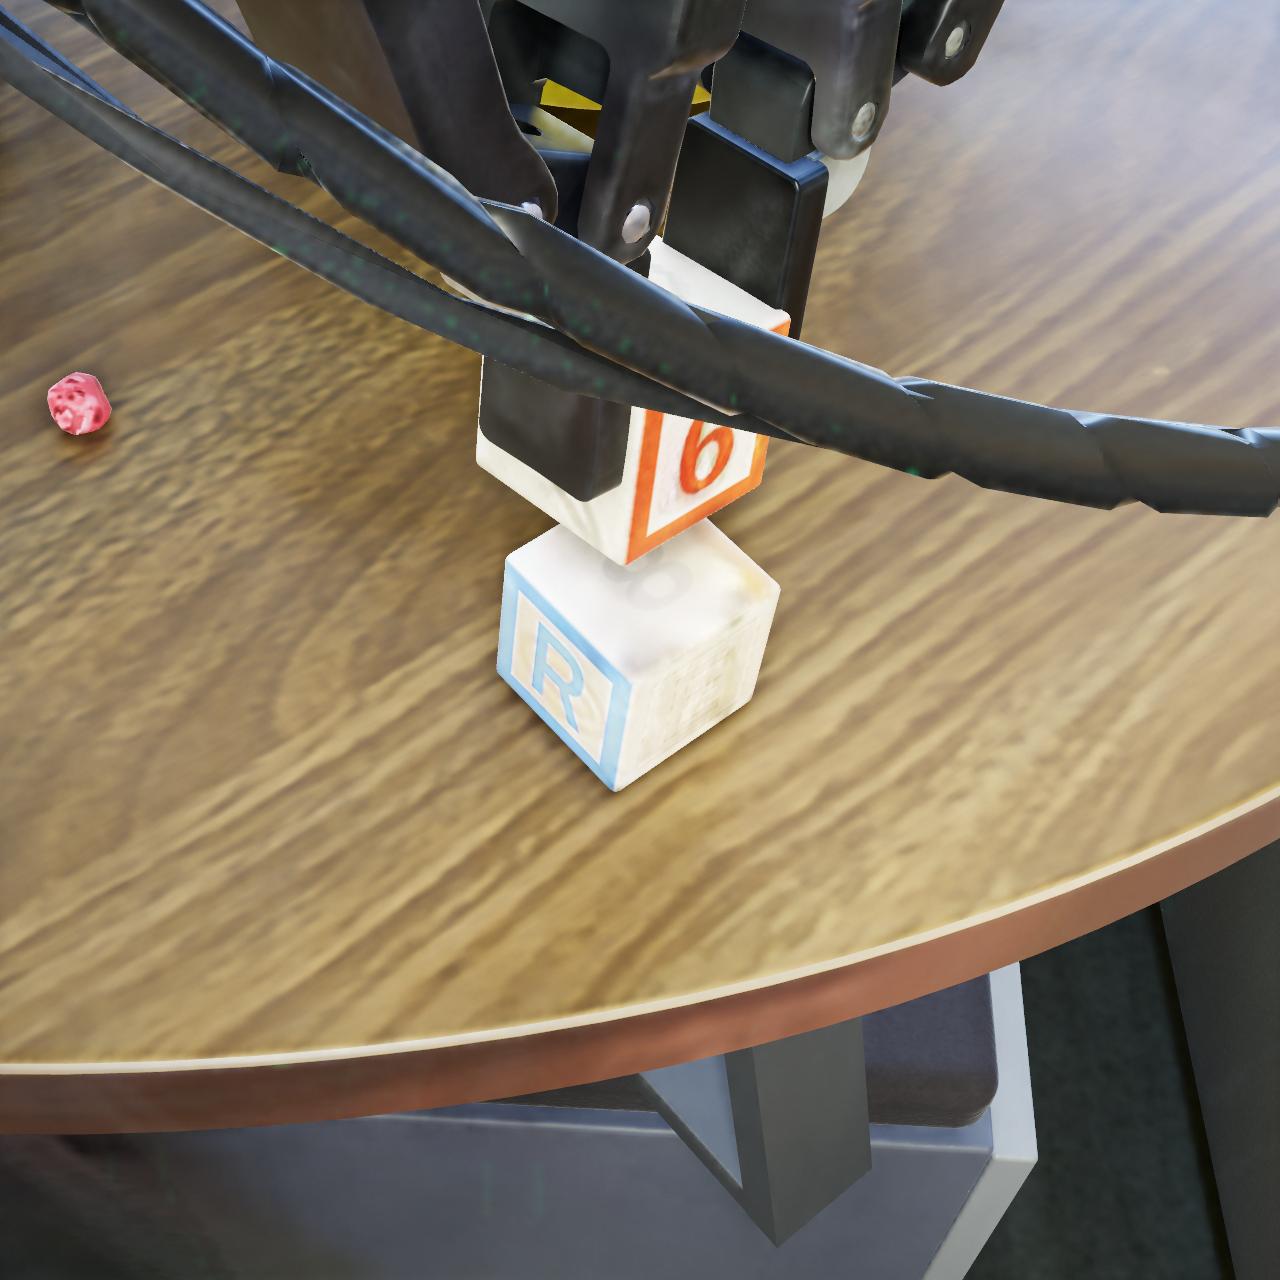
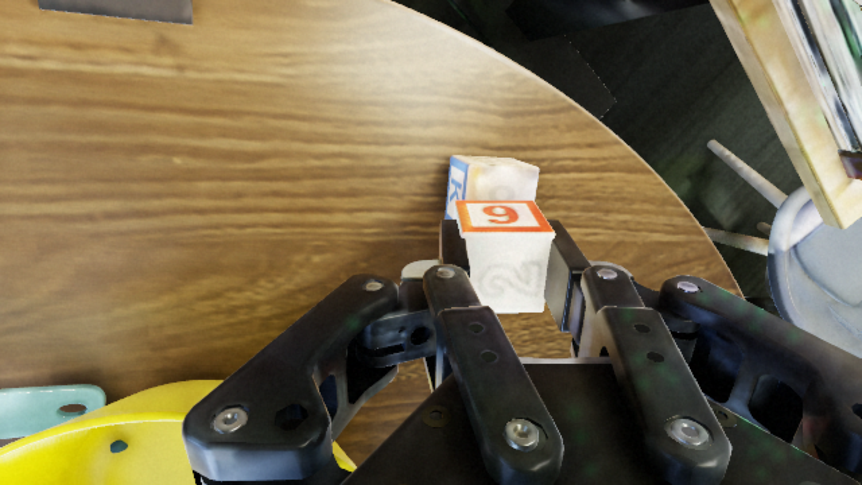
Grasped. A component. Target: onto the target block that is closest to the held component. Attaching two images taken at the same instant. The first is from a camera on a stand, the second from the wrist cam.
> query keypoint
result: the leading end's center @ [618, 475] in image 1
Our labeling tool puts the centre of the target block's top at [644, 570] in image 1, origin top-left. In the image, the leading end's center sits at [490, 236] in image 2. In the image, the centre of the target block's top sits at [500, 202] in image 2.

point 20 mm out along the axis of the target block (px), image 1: [657, 477]

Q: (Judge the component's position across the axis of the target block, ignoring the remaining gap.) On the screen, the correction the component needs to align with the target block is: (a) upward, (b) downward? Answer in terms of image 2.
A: (a) upward
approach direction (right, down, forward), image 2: [-0.19, -0.31, 0.93]

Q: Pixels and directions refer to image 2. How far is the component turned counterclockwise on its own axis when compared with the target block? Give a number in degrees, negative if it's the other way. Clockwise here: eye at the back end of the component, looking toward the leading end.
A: 3.5

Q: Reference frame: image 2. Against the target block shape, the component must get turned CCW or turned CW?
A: CW
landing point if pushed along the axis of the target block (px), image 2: [485, 231]

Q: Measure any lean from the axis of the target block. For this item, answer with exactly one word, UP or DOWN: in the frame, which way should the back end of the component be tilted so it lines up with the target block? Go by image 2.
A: UP

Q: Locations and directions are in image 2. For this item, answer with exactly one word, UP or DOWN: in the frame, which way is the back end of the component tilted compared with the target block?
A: DOWN
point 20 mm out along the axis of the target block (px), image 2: [518, 216]
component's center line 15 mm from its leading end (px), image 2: [496, 254]
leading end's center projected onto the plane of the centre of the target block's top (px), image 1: [615, 505]
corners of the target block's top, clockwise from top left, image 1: [501, 555], [652, 463], [786, 585], [634, 686]
